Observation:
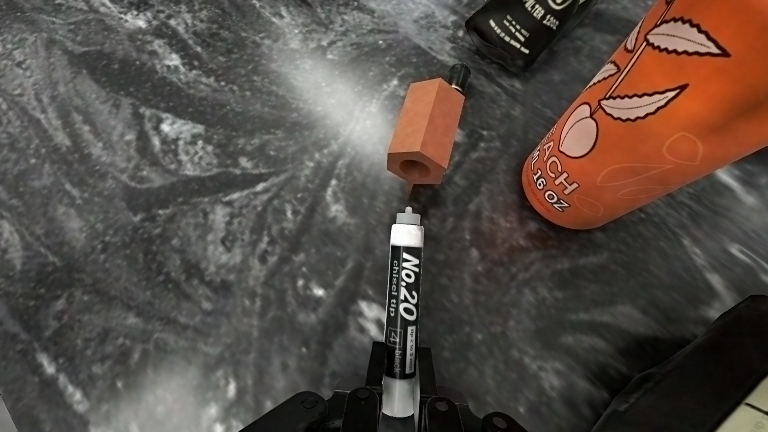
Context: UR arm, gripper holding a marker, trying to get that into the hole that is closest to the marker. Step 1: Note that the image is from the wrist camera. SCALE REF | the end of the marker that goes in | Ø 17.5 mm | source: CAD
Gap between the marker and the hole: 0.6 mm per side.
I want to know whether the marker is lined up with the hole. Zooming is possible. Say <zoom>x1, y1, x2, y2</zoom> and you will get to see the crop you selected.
<zoom>270, 90, 510, 330</zoom>
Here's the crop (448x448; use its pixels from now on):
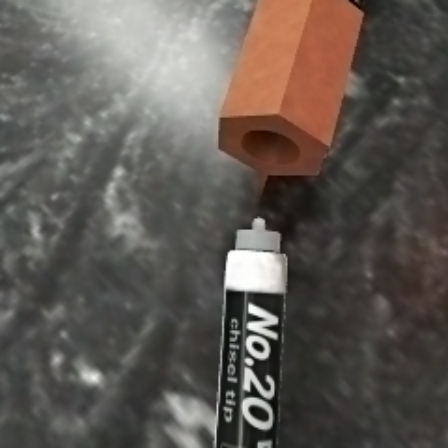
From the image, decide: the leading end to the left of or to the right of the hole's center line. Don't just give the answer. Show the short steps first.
Leading end at (259, 217), hole at (270, 147)
Gap along the axis ≈ 23.0 mm
Pushed straight in, it lands at (279, 149)
Its miss has a component of 8.9 px right
Scale that way ≈ 3.32 px/mm
Offset = 8.9 / 3.32 = 2.7 mm
Final answer: right
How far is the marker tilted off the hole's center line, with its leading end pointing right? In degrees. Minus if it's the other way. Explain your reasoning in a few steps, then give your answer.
Leading end at (259, 217)
50 mm back along its center line: (248, 395)
If it were straight, that would be at (209, 389)
The difference has a component of 41.2 px right
At about 3.74 px/mm, that's 41.2 / 3.74 = 11.0 mm
Its tail end leans asin(11.0 / 50) = 13° that way, so its leading end points left
Final answer: -13
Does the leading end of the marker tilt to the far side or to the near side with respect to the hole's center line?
near side
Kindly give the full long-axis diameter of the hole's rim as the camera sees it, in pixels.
62 px
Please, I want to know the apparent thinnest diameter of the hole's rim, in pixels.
31 px
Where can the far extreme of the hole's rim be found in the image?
(266, 162)
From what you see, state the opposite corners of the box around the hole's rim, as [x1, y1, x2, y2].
[240, 129, 300, 164]
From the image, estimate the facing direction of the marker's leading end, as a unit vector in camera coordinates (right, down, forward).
[0.07, -0.99, 0.10]
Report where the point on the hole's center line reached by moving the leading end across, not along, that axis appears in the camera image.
(250, 215)
